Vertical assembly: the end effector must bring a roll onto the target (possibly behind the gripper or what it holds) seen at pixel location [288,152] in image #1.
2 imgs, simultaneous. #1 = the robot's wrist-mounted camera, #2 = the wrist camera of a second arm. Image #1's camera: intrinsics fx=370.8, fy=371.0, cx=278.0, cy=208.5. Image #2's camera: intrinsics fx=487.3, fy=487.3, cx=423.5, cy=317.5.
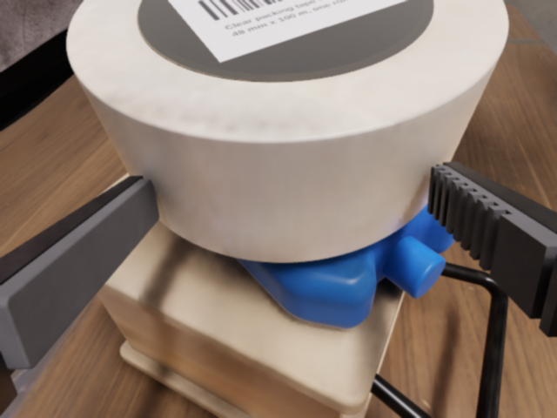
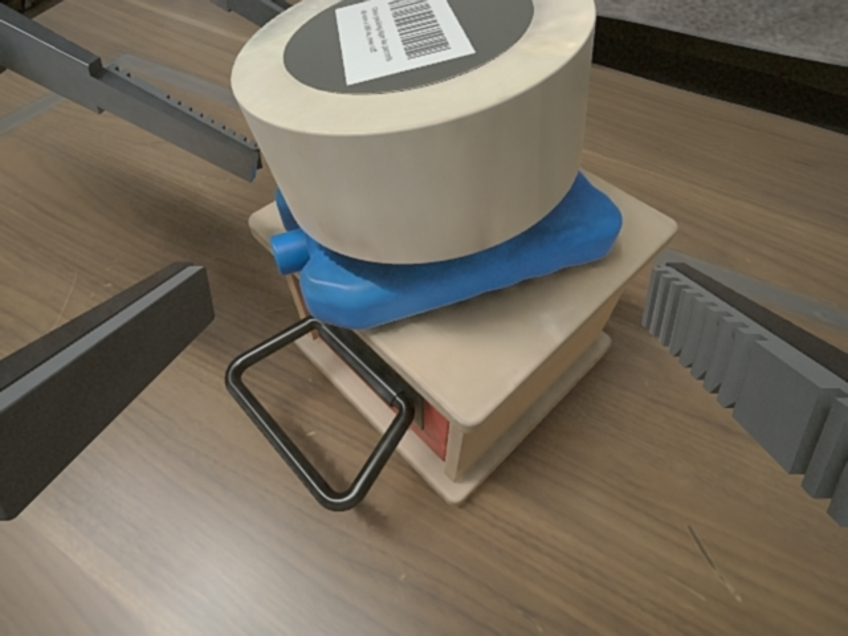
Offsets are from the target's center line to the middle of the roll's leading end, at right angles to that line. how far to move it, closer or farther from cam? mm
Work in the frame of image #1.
farther, 6.3 mm

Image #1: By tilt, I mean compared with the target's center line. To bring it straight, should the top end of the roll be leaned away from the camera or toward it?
Lean it 10 degrees away from the camera.
